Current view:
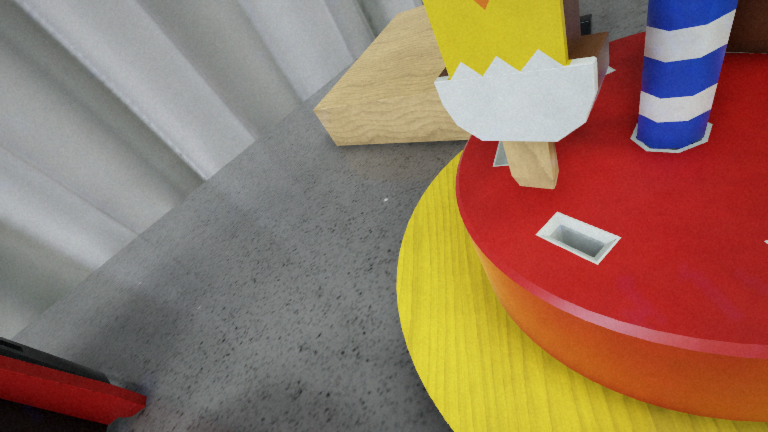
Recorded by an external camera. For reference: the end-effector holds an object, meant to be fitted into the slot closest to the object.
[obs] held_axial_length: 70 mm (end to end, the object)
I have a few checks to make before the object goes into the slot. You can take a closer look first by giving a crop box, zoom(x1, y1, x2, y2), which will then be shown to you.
zoom(380, 30, 660, 310)
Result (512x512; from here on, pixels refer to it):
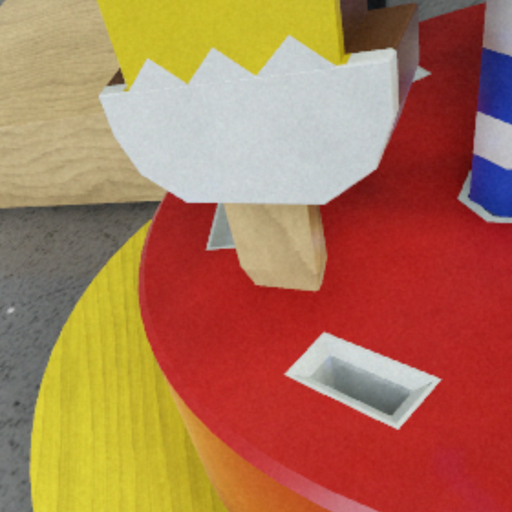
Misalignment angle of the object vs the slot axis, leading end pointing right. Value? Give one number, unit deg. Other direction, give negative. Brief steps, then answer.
Leading end at (287, 285)
30 mm back along its center line: (237, 54)
If it were straight, that would be at (242, 53)
The difference has a component of 5.0 px left
At about 12.37 px/mm, that's 5.0 / 12.37 = 0.4 mm
Its top leans asin(0.4 / 30) = 1° that way, so its leading end points right
Final answer: 1
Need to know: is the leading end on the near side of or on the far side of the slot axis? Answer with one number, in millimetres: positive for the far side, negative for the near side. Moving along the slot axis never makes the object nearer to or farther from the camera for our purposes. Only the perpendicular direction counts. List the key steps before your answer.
Leading end at (287, 285), slot at (358, 376)
Gap along the axis ≈ 9.2 mm
Pushed straight in, it lands at (297, 334)
Its miss has a component of 49.2 px to the far side
Scale that way ≈ 6.31 px/mm
Offset = 49.2 / 6.31 = 7.8 mm
Final answer: 7.8
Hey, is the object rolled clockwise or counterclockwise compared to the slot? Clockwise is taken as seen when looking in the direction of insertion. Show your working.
Across its leading end, its midline runs from (254, 281) to (323, 288)
Matched to the slot, that would run from (259, 275) to (318, 295)
So it's rolled about 17° counterclockwise
Final answer: Counterclockwise
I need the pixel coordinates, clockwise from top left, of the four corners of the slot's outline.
(326, 340), (425, 381), (394, 418), (297, 372)
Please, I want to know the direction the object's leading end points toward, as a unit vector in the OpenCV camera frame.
[0.44, 0.63, 0.64]
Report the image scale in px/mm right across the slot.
9.7
